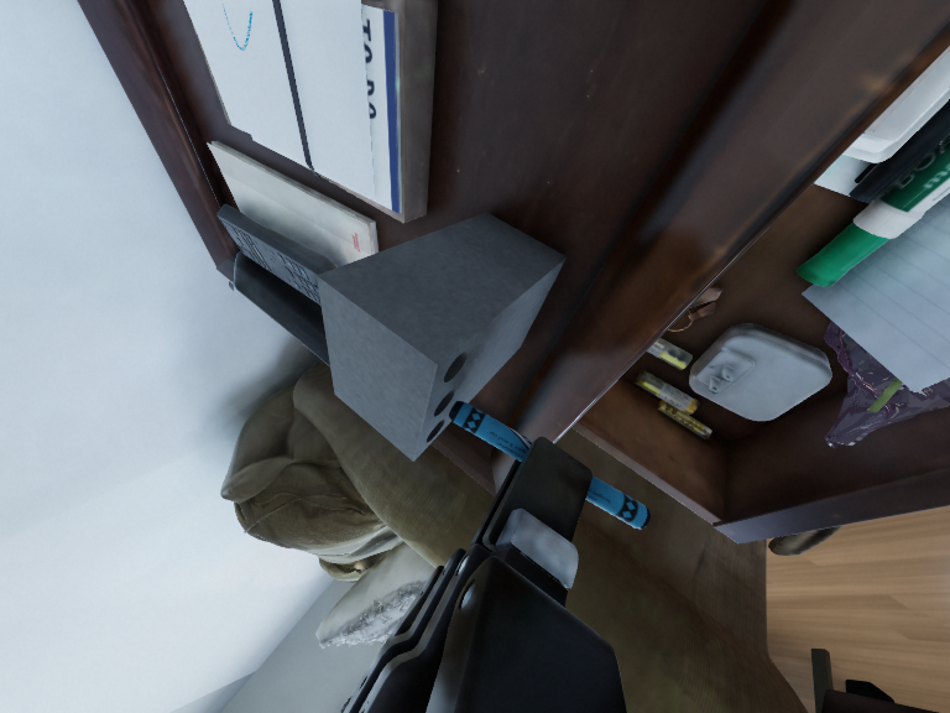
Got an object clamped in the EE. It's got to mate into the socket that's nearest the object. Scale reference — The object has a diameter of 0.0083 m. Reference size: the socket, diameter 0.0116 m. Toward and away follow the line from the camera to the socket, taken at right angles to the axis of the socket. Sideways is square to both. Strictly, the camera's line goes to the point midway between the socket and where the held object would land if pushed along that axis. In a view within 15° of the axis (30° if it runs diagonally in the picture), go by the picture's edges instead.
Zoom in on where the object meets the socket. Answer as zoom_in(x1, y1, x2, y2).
zoom_in(410, 340, 540, 470)
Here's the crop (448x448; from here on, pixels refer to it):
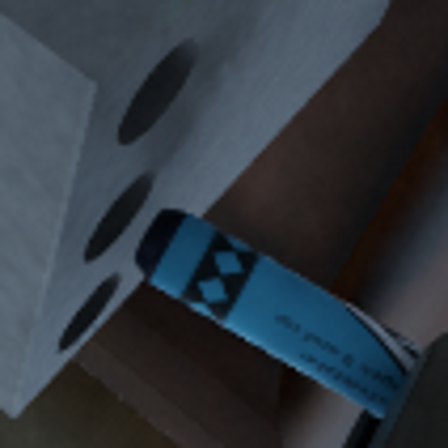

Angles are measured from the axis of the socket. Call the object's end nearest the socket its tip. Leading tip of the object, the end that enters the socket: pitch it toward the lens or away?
Away

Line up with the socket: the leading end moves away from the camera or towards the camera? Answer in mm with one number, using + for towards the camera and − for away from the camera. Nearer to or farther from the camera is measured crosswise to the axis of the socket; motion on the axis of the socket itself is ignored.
2.3
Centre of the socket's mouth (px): (120, 216)
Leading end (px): (144, 232)
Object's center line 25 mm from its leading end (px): (352, 353)
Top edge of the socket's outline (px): (154, 171)
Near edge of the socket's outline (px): (109, 208)
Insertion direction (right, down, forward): [-0.80, -0.56, 0.24]
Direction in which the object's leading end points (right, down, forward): [-0.87, -0.49, 0.06]
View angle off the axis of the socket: 77 degrees
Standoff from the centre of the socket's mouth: 2.5 mm
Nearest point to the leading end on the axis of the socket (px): (139, 231)
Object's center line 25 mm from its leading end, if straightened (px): (339, 383)
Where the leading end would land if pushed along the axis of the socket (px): (125, 217)
